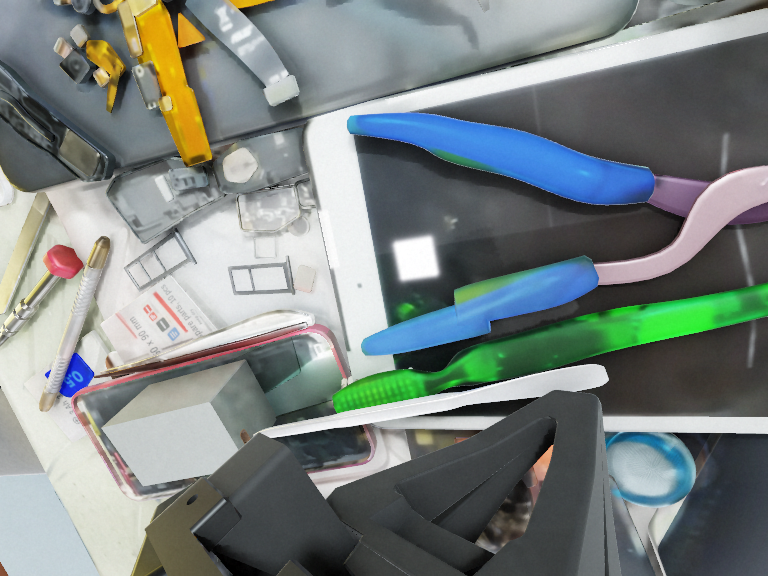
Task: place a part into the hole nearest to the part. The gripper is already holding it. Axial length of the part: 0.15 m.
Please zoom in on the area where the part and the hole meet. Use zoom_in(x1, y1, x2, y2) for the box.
zoom_in(210, 390, 310, 490)
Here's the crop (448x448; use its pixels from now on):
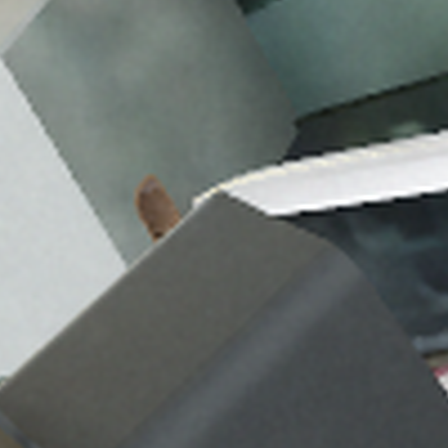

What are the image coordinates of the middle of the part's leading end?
(194,205)

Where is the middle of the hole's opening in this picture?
(159,215)

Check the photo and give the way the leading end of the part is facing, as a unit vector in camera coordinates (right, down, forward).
[-0.84, 0.28, 0.46]

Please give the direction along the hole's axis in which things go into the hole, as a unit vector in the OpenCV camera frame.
[-0.92, 0.27, 0.29]

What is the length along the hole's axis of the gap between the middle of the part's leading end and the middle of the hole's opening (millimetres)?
2 mm

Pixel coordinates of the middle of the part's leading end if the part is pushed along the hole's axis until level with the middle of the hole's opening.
(176,208)

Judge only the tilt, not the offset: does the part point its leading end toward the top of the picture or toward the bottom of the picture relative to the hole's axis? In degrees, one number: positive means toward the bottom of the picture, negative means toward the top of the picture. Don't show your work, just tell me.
-1

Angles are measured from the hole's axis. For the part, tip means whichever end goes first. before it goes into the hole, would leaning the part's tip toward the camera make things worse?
no

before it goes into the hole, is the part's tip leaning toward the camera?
no

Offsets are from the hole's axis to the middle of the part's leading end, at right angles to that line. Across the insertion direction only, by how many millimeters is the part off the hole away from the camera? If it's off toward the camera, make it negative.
+3 mm
